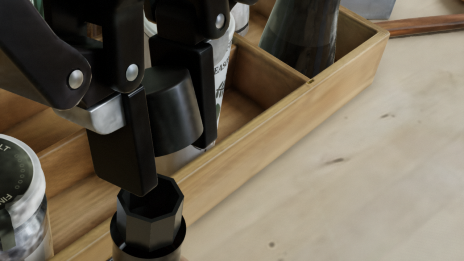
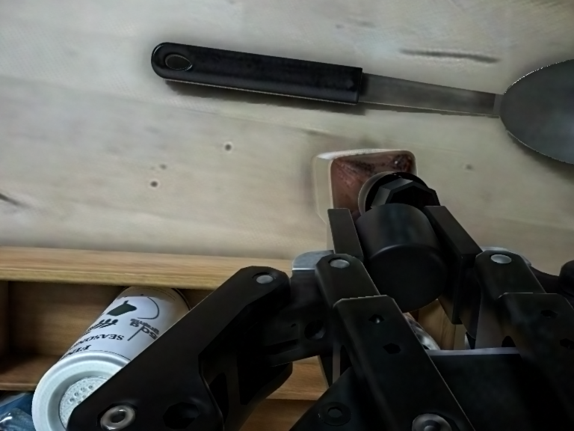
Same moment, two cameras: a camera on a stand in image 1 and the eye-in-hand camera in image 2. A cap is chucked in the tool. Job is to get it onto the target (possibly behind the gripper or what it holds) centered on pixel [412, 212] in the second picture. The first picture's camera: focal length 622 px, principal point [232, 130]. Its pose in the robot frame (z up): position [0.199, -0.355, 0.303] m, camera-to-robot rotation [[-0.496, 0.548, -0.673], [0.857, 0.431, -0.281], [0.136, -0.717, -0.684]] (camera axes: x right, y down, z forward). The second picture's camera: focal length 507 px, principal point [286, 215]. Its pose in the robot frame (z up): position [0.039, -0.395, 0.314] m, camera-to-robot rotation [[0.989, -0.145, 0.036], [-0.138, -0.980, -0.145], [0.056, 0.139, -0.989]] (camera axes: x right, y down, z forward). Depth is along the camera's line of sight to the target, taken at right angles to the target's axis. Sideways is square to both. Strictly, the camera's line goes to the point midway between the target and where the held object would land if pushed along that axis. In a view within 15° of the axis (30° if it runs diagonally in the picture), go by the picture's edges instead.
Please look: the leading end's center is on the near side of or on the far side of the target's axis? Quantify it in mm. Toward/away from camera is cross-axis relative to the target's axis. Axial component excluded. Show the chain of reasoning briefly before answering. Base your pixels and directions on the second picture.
The second picture: leading end at [389, 237], target at [412, 212]
The first picture: leading end at [164, 137], target at [151, 196]
Let g be the gap along the axis, d the offset away from the second picture's camera, and s the offset downward in the second picture
s ≈ 10.6 mm
In the second picture it looks -3.0 mm out along the axis: 0.32 g + 0.94 d - 0.09 s = -3.0
In the first picture it looks 19.0 mm out along the axis: 0.64 g - 0.27 d + 0.72 s = 19.0
Solving: g = 14.7 mm, d = -7.2 mm
=> Near side, 7.2 mm

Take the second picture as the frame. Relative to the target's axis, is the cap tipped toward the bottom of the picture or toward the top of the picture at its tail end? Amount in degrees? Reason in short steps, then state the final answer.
Leading end at [389, 237]
20 mm back along its center line: [403, 281]
If it were straight, that would be at [408, 250]
The difference has a component of 30.2 px toward the bottom of the picture
At about 3.6 px/mm, that's 30.2 / 3.6 = 8.4 mm
Its tail end leans asin(8.4 / 20) = 25° that way, so its leading end points toward the top of the picture
=> Down, 25°
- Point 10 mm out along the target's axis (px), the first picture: [152, 175]
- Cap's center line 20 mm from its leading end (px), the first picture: [146, 81]
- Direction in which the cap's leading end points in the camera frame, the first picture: [0.23, 0.88, 0.42]
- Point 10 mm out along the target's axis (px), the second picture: [421, 216]
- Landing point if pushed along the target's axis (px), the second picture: [378, 229]
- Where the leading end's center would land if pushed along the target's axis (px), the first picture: [161, 168]

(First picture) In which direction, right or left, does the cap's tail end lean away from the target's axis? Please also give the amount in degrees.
Left, 20°
